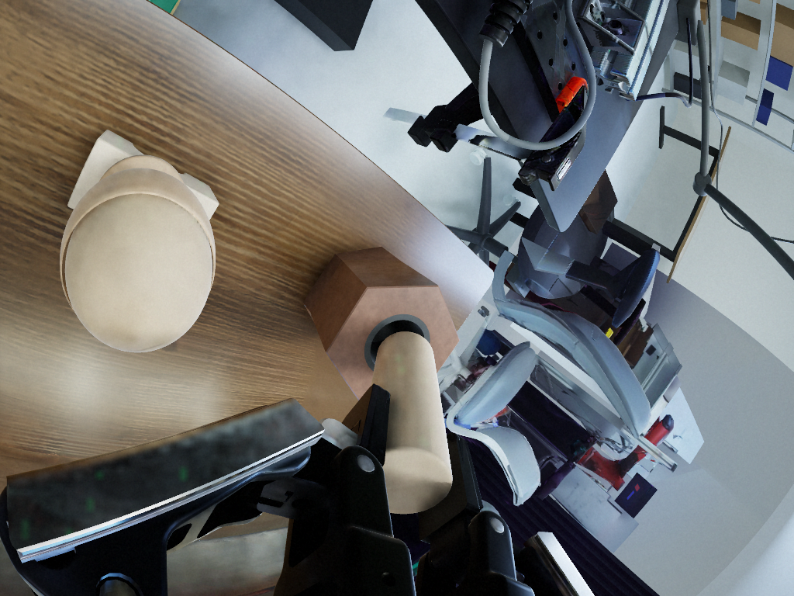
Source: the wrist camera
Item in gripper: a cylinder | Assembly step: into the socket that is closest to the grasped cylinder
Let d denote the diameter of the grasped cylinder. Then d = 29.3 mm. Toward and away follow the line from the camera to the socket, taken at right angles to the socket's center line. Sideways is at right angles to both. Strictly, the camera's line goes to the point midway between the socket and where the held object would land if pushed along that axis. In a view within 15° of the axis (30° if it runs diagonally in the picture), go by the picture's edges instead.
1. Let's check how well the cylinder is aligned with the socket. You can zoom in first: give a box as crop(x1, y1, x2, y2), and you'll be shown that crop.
crop(300, 250, 610, 560)
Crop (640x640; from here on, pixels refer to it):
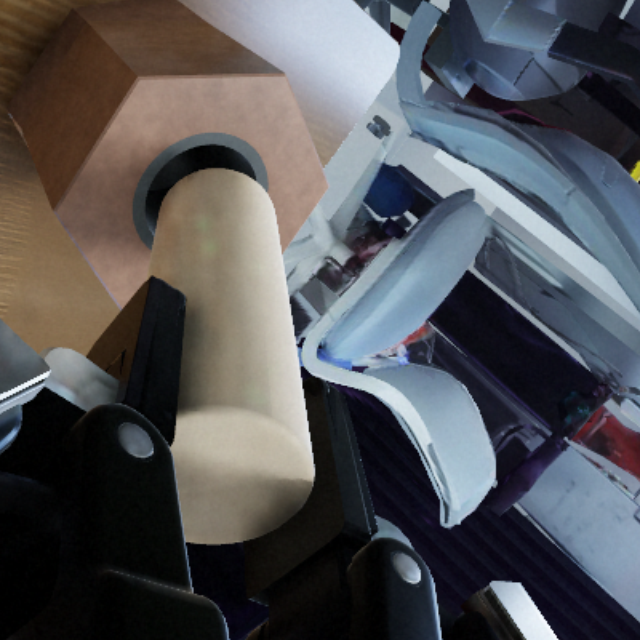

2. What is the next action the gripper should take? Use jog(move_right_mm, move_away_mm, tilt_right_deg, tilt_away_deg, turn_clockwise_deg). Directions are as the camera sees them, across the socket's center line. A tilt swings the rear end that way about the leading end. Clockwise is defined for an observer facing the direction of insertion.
jog(0.5, -0.4, 16, 17, 0)

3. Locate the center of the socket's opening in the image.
(202,200)

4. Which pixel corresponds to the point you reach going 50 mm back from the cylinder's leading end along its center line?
(215,332)

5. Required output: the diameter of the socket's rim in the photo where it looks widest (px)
120 px

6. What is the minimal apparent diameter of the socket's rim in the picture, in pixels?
98 px

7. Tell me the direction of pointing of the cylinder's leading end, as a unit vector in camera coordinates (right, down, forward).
[0.03, -0.27, 0.96]

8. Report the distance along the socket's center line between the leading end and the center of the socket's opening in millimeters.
10.6 mm

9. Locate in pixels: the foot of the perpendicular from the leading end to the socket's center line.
(217,218)

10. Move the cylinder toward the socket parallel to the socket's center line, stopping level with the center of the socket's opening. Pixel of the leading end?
(201,202)
